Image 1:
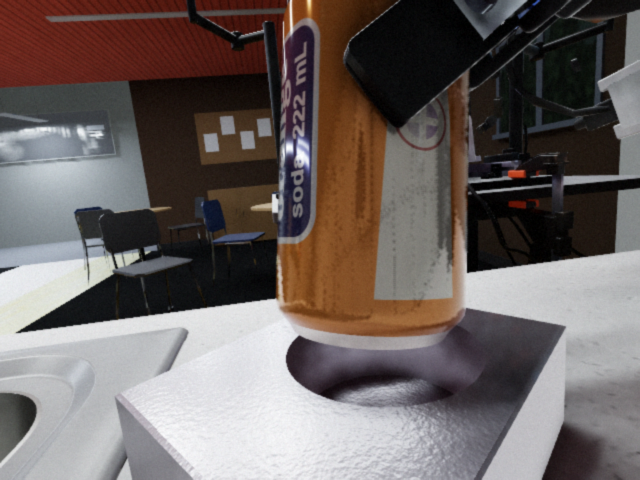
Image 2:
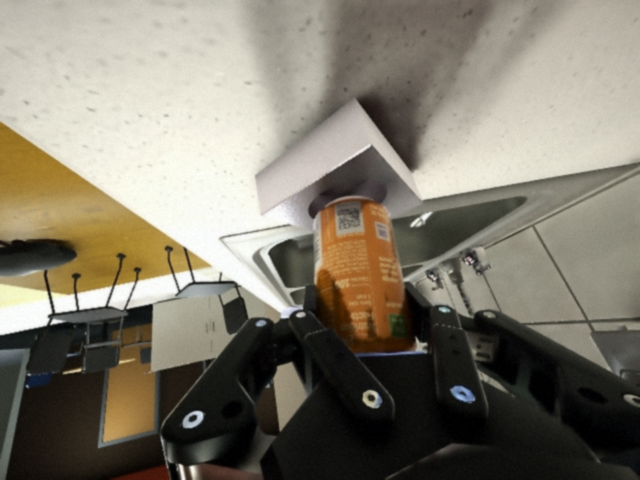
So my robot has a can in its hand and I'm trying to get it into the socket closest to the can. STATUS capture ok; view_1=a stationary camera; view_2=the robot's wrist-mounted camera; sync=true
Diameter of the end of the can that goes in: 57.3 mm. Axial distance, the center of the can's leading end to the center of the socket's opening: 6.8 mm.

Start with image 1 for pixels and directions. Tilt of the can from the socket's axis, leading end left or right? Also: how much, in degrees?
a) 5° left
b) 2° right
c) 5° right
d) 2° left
a

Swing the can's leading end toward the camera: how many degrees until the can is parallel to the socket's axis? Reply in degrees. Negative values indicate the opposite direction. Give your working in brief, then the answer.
If it were straight, the can would be seen about 65° from end-on
It's seen about 77° from end-on
Its back end leans 77 - 65 = 12° away from the camera, so its leading end points toward the camera
So: -12

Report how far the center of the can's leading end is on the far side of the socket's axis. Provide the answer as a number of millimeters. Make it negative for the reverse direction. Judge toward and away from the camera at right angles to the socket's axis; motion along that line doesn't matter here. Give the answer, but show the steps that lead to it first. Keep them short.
Image 1: leading end at (367, 330), socket at (381, 346)
Image 2: leading end at (350, 214), socket at (347, 204)
Let g be the gap along the axis, d the offset away from image 1's camera, and s the offset to the right in image 1
s ≈ -3.9 mm
In image 1 it looks 5.0 mm out along the axis: 0.89 g + 0.45 d + 0.01 s = 5.0
In image 2 it looks -0.1 mm across the axis (right is positive): -0.87 d + 0.5 s = -0.1
Solving: g = 6.7 mm, d = -2.1 mm
So: -2.1
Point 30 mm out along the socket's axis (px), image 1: (374, 255)
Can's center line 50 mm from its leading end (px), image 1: (369, 170)
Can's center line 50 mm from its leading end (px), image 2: (357, 276)
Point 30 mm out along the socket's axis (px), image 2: (357, 240)
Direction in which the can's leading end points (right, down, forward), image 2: [-0.03, -0.87, 0.48]
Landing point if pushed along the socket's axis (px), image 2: (348, 206)
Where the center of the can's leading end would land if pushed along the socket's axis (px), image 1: (368, 350)
